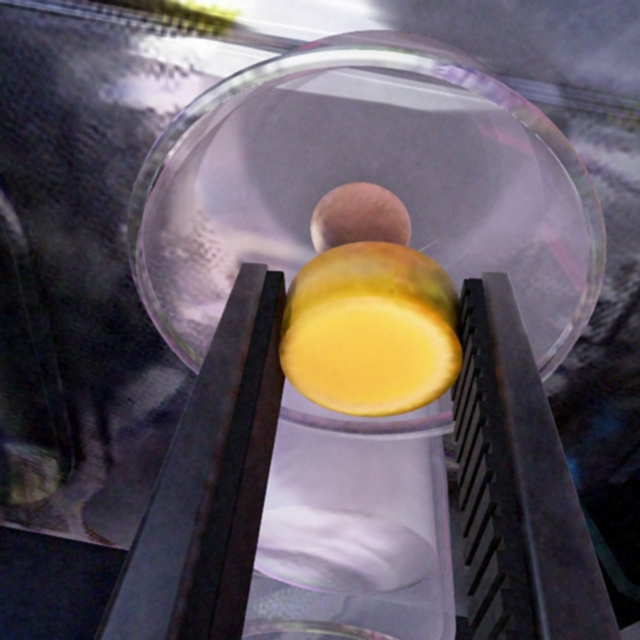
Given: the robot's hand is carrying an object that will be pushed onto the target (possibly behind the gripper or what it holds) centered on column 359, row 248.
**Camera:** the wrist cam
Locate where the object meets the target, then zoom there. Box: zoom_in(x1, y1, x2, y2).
zoom_in(160, 80, 510, 430)
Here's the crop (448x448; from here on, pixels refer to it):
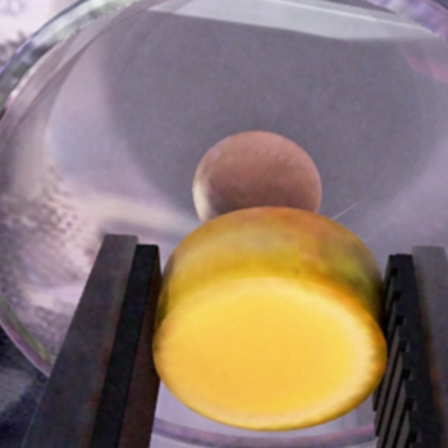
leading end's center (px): (270, 290)
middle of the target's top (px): (255, 215)
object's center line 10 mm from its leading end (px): (267, 339)
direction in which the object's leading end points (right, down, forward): [0.11, -0.69, 0.72]
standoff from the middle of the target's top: 29 mm
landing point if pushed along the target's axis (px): (278, 182)

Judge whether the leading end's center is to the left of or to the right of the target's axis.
right

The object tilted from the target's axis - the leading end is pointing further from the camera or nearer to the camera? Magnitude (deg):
nearer, 2 degrees

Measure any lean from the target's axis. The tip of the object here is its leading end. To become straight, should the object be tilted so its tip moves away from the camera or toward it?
It should be tilted so its tip moves away from the camera.

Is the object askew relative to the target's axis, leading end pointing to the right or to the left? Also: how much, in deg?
0 degrees

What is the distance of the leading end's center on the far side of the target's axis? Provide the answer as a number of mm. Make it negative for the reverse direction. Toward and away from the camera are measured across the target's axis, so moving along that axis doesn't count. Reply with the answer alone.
-8

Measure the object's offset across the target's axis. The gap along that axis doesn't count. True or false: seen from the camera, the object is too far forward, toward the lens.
True
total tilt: 2 degrees
